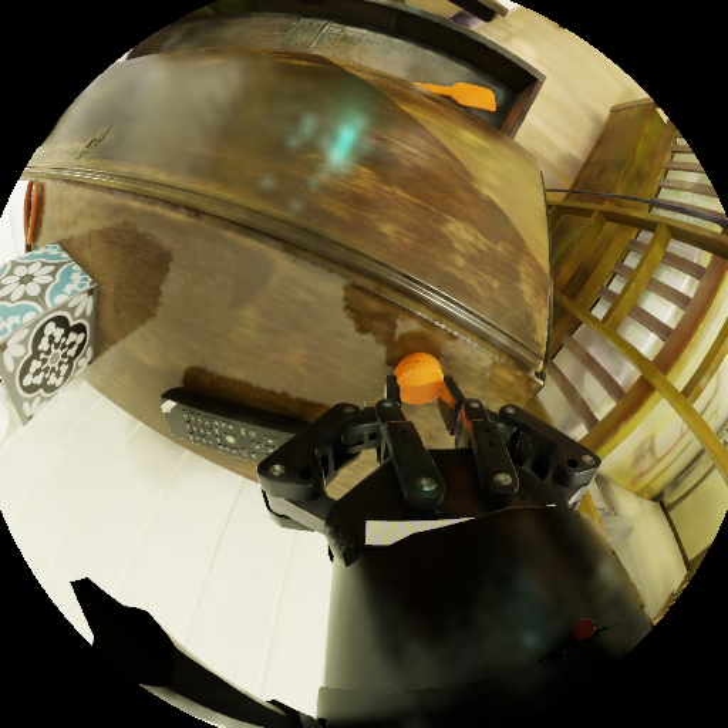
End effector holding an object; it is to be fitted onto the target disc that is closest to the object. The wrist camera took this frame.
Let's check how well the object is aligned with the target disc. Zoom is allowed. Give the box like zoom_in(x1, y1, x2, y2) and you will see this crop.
zoom_in(350, 280, 500, 430)
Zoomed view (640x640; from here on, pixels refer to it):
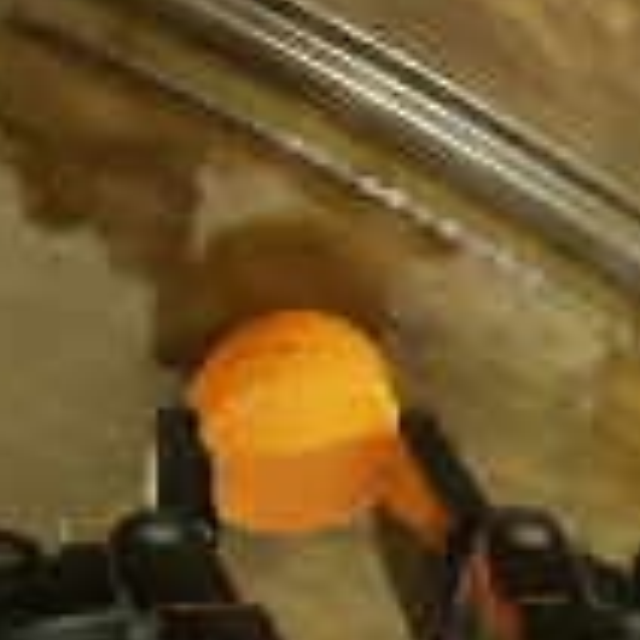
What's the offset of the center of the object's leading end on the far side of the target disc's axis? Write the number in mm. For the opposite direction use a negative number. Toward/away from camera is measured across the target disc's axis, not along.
-4
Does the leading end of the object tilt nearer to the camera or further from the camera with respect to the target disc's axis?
Nearer
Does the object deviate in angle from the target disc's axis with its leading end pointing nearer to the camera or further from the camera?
Nearer
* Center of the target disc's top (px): (290, 436)
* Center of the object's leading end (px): (292, 429)
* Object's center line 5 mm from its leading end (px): (295, 452)
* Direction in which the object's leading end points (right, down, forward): [0.05, -0.64, 0.77]
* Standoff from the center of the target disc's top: 3 mm
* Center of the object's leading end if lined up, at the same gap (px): (292, 449)
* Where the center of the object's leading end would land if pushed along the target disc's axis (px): (289, 416)
